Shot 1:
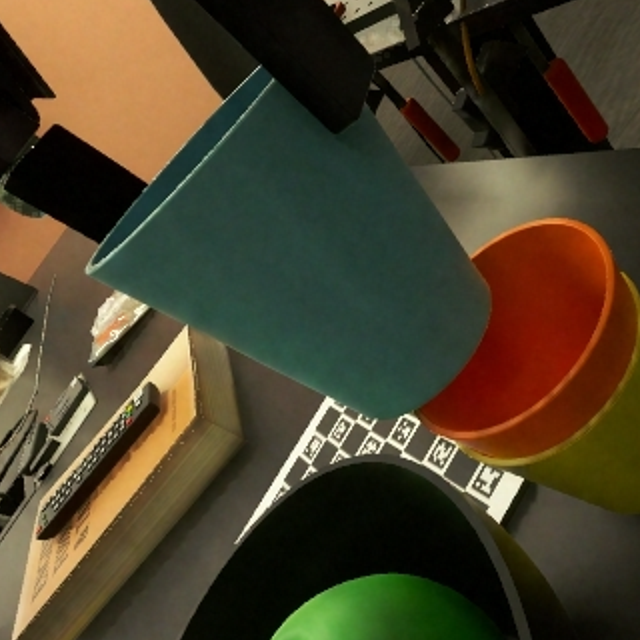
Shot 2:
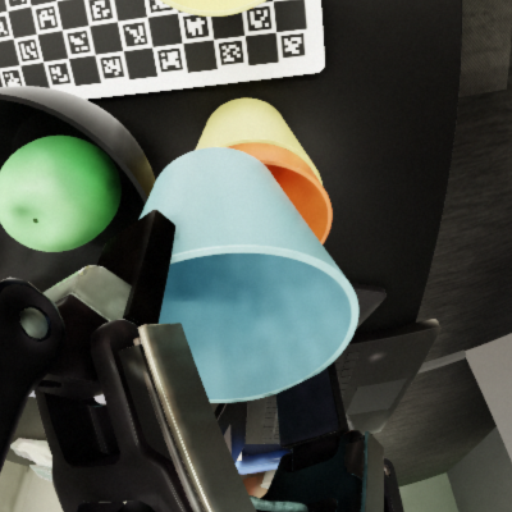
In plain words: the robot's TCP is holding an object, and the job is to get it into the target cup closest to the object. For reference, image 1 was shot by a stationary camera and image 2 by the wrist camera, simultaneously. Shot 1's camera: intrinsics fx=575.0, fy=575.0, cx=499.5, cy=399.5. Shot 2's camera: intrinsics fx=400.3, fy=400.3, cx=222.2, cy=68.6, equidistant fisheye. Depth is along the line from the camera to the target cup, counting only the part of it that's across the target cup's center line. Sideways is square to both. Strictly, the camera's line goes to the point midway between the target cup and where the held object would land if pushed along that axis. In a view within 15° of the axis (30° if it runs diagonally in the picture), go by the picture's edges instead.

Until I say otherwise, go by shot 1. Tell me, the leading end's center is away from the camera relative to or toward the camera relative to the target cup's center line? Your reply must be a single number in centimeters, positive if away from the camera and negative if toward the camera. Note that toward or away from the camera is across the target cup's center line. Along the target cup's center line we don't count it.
+1.7

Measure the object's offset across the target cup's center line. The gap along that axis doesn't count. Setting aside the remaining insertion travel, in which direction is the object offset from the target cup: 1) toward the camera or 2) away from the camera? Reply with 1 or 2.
2

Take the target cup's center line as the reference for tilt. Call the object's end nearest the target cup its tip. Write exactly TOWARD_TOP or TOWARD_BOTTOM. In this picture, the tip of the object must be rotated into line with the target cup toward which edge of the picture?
TOWARD_TOP

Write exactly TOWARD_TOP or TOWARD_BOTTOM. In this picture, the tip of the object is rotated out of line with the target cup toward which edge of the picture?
TOWARD_BOTTOM

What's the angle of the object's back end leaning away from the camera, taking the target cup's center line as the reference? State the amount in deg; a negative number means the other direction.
+4

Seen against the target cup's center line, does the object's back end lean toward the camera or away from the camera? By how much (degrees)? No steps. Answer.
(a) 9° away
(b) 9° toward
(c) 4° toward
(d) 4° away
d

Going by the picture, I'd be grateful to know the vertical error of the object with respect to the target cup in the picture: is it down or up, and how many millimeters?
Down, 21 mm
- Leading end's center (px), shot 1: (422, 345)
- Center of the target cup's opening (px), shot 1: (498, 321)
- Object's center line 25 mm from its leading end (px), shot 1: (366, 295)
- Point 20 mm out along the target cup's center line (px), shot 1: (456, 283)
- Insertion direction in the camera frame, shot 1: [0.59, 0.44, 0.67]
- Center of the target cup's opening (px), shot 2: (254, 226)
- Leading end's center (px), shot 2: (215, 202)
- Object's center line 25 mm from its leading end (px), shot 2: (218, 235)
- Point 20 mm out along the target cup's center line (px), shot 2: (256, 254)
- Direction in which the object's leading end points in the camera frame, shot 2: [-0.07, -0.24, 0.97]
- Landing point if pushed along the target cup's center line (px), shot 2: (215, 196)
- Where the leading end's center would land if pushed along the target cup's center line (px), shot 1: (432, 353)

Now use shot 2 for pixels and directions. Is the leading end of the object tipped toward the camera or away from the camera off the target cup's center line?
Away

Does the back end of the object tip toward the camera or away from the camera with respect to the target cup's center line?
Toward
